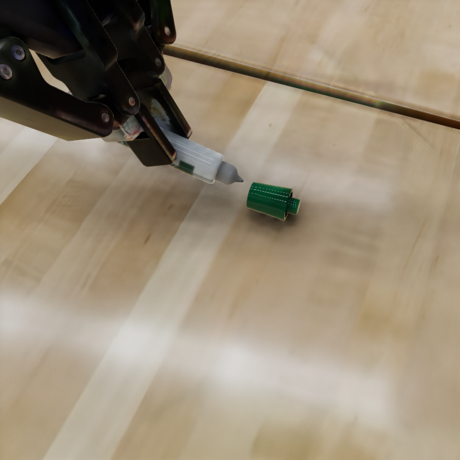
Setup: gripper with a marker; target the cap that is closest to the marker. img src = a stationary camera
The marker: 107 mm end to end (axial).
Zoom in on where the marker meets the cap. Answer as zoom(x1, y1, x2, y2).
zoom(150, 120, 280, 250)
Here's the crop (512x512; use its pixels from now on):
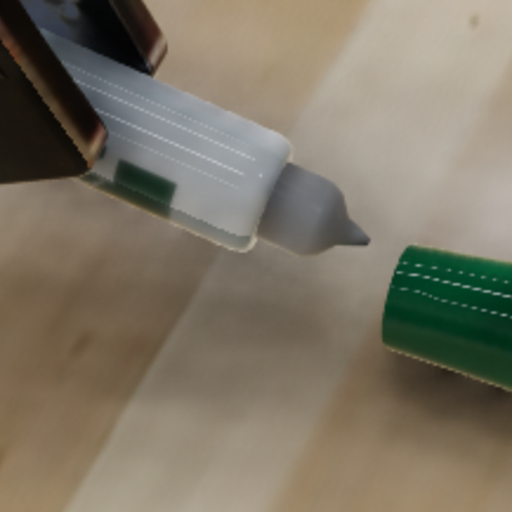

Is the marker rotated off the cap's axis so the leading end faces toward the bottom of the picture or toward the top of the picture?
Down

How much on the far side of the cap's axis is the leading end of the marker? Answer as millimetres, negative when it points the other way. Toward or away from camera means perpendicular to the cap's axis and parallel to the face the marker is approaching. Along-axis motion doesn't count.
-0.2
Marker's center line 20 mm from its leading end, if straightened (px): (237, 208)
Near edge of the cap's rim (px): (388, 293)
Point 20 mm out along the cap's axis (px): (265, 260)
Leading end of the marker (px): (369, 242)
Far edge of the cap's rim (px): (406, 297)
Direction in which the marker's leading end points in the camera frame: [0.91, 0.41, -0.01]
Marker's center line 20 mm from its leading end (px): (239, 185)
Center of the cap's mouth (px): (397, 295)

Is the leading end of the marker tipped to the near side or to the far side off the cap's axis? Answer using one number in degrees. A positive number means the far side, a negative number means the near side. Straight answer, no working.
+11
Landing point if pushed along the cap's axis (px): (408, 252)
